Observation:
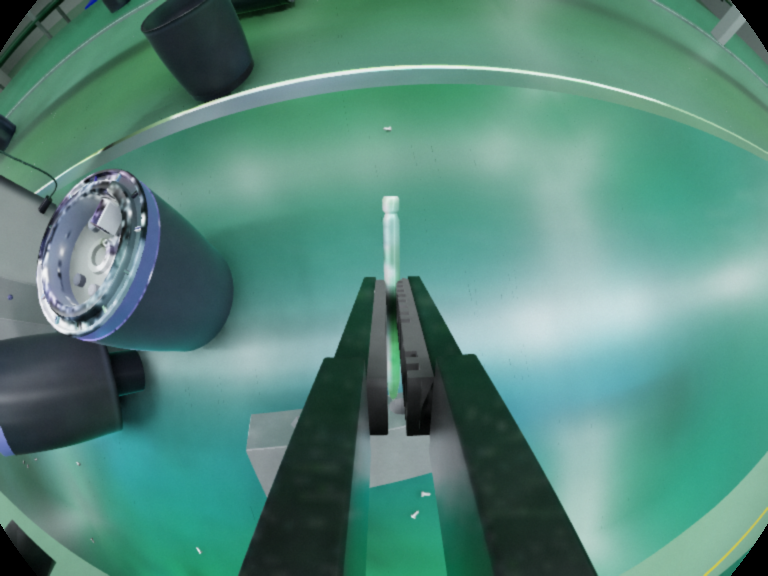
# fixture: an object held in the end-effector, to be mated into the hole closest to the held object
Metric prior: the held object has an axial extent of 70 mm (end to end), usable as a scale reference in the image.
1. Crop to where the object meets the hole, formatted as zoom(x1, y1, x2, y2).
zoom(330, 320, 440, 430)
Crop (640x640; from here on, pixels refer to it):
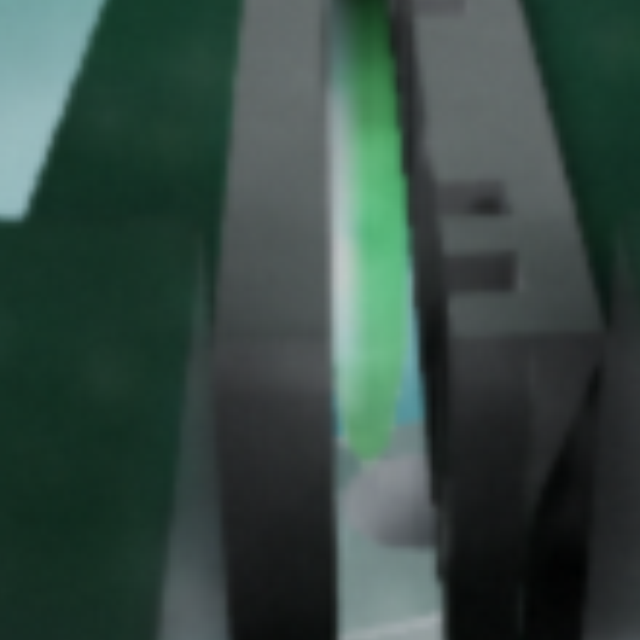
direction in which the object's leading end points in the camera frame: [0.02, 0.96, 0.29]
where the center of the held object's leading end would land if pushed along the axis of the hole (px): (368, 485)
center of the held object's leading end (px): (368, 474)
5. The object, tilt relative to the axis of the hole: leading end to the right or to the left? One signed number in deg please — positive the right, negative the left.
-1.1
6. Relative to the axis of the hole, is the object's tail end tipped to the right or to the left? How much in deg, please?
1.1 deg right
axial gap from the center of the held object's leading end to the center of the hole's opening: 0.9 mm
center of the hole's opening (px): (418, 500)
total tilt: 1.1 deg
